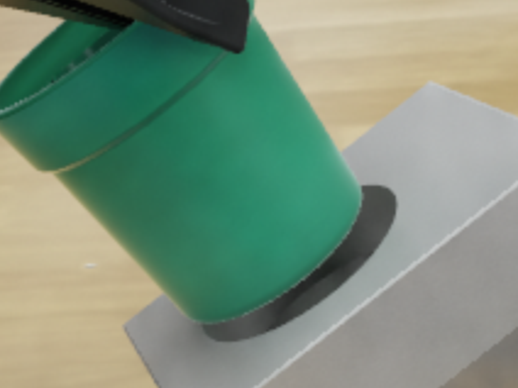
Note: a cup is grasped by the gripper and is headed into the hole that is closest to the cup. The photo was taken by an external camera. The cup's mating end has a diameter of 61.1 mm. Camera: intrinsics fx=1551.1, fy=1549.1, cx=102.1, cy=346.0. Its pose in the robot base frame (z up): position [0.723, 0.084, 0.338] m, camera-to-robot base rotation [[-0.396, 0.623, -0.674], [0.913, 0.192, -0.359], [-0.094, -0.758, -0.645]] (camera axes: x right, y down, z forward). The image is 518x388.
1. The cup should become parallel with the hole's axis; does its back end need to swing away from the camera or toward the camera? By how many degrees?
Toward, 2 degrees
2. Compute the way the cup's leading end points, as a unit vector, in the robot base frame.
[0.00, 0.58, -0.81]
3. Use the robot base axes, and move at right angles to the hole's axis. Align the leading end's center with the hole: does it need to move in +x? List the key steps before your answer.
Move right ≈ 3.3 mm, along [-0.60, 0.65, 0.46]
Move away from the camera ≈ -8.6 mm, along [-0.80, -0.50, -0.33]
x: 3.3 × -0.6 + -8.6 × -0.8 = 4.9 mm
So: Yes
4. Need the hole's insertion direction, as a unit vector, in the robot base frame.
[-0.02, 0.57, -0.82]
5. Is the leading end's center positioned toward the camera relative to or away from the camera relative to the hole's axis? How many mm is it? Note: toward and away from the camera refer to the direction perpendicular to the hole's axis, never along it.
Away, 8.6 mm
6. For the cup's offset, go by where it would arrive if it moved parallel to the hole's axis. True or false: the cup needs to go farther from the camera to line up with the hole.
False
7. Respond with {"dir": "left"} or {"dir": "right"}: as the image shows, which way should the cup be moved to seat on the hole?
{"dir": "right"}
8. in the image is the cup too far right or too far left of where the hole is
too far left
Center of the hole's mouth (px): (296,261)
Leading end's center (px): (277,257)
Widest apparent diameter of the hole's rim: 235 px
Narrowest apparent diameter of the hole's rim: 87 px
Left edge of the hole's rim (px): (203,331)
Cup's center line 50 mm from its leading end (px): (167,114)
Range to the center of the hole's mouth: 41.6 cm
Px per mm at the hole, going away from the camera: 1.4
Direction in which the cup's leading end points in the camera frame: [0.61, 0.73, 0.31]
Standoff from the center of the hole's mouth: 0.9 mm
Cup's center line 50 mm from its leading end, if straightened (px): (168,115)
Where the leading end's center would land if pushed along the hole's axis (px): (279,259)
